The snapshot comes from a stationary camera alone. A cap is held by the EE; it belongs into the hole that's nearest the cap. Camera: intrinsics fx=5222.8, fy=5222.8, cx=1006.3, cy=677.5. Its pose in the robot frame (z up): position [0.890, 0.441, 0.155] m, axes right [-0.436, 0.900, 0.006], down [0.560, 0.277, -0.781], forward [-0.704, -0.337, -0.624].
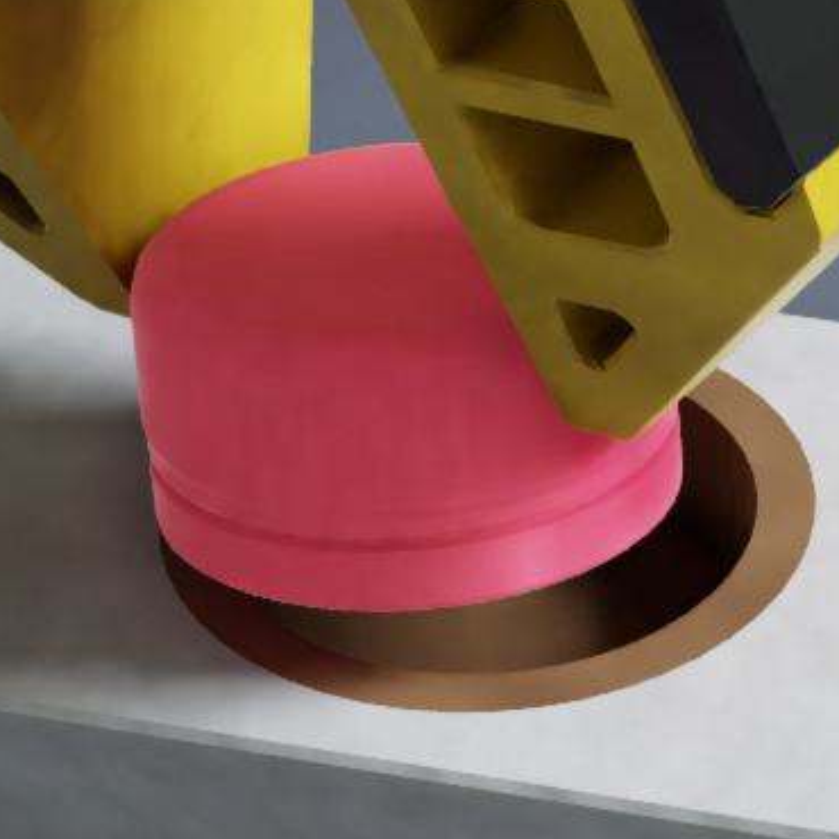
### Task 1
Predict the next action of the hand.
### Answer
Tilt the cap's back end 10° to the near side, pivoting on its leading end. Move the cap 4 mm right and 2 mm to the far side. Then push it straight in.

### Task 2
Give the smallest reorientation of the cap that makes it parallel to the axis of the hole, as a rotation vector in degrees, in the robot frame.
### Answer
[-6, 8, 0]

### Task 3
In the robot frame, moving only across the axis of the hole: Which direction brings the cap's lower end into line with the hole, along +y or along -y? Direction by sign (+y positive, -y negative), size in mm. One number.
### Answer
2

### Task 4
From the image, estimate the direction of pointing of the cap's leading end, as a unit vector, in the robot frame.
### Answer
[0.14, 0.11, -0.98]

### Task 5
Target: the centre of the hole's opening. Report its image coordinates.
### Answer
(488, 506)

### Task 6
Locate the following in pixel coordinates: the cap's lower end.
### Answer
(420, 491)

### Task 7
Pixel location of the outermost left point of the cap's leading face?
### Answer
(156, 513)

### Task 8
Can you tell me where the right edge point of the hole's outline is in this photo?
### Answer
(756, 487)

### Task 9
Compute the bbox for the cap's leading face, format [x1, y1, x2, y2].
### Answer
[157, 379, 683, 614]

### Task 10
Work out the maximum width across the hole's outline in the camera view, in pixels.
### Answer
540 px

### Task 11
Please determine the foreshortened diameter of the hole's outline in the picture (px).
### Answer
320 px

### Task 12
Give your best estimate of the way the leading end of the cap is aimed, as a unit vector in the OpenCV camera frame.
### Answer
[0.03, 0.88, 0.48]

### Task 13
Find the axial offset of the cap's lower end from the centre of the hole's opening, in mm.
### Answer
3 mm

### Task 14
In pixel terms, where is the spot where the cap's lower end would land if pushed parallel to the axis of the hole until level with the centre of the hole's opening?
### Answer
(423, 529)

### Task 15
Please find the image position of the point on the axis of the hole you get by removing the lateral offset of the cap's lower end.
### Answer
(486, 469)
